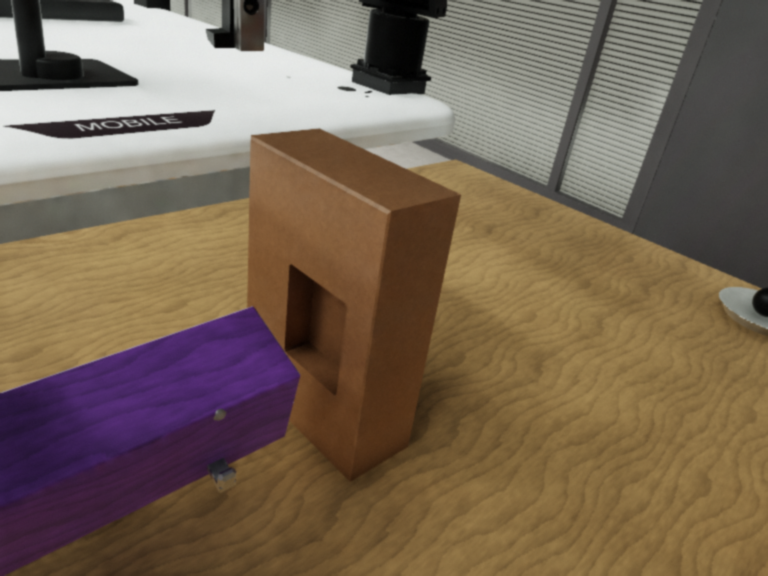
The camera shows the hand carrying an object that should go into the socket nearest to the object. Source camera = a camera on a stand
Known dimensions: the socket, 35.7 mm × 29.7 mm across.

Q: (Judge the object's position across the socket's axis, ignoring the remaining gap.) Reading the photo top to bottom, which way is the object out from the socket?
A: Toward the bottom
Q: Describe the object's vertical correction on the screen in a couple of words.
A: Move it up
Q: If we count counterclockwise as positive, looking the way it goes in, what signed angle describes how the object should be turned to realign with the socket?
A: 16°
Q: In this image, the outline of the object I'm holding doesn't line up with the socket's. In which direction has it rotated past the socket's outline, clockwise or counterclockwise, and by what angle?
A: Clockwise, 16°.
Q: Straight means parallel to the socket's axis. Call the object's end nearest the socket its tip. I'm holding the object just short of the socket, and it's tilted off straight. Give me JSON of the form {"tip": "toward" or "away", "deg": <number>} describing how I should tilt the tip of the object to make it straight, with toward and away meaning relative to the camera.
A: {"tip": "away", "deg": 6}
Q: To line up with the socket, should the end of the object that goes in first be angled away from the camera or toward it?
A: away
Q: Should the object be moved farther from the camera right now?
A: Yes
